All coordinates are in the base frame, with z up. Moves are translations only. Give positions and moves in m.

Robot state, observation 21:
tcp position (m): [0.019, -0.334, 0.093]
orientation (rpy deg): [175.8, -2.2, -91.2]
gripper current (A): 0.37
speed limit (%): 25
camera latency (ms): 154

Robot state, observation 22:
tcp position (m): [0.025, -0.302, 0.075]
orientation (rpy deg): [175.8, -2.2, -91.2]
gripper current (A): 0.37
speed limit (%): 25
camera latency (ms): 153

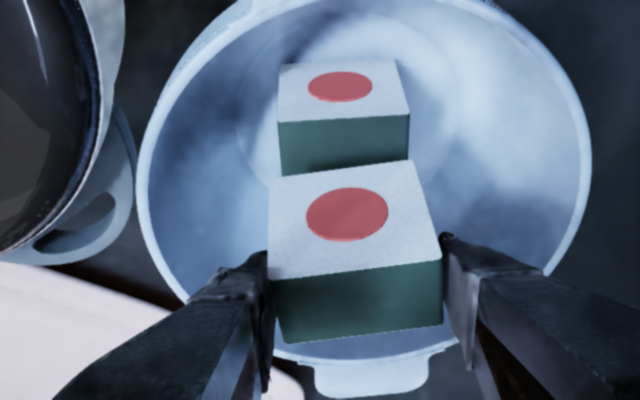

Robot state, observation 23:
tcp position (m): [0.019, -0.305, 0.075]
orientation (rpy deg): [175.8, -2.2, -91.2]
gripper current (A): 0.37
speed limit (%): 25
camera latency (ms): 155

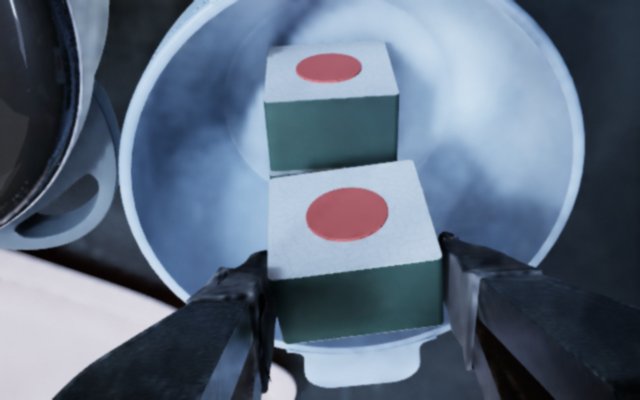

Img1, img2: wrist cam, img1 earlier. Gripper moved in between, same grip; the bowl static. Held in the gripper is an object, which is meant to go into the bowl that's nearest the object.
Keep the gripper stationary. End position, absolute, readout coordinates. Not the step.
[0.019, -0.305, 0.075]
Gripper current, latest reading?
0.37 A
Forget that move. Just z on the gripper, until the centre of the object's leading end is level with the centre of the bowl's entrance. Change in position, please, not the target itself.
[0.000, 0.000, -0.002]
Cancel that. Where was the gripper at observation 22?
[0.025, -0.302, 0.075]
